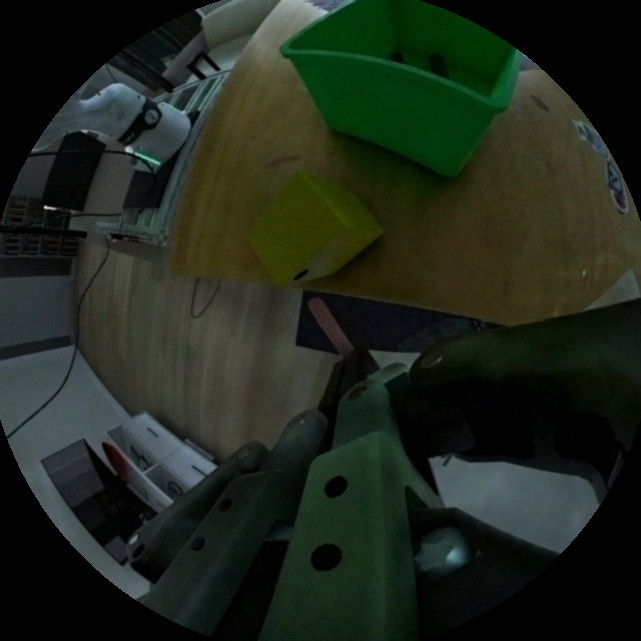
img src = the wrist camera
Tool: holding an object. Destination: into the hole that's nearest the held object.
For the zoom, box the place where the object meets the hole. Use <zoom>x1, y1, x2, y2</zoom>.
<zoom>260, 240, 380, 360</zoom>
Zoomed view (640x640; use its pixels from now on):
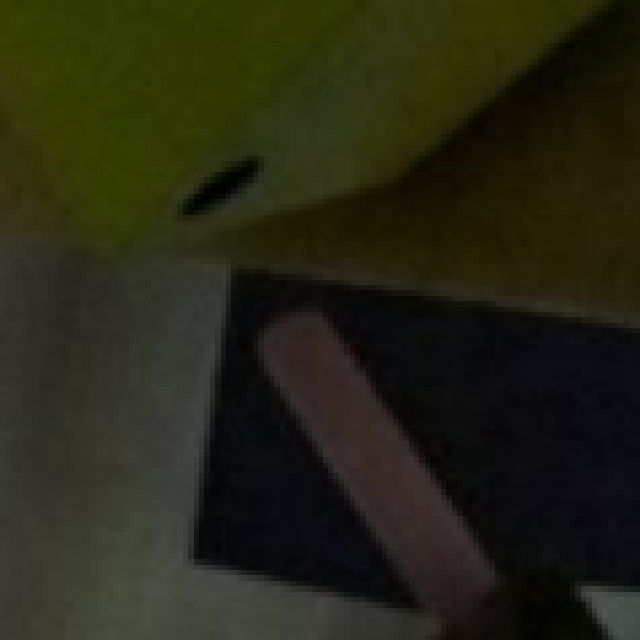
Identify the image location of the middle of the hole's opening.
(221, 188)
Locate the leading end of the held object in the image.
(281, 321)
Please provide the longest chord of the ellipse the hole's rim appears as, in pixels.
90 px
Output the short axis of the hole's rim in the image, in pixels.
23 px
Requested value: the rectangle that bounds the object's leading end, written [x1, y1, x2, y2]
[250, 300, 312, 342]
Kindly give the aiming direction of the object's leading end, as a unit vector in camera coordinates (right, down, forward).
[-0.55, -0.83, 0.07]
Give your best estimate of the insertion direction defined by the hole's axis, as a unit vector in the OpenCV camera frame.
[-0.56, -0.83, 0.05]
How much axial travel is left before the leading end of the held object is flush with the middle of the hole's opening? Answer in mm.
11.6 mm
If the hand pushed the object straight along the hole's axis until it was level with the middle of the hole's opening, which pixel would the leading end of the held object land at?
(201, 202)
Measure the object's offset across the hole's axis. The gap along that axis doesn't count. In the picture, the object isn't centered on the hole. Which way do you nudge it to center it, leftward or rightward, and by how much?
Rightward, 2.0 mm
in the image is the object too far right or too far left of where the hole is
too far left
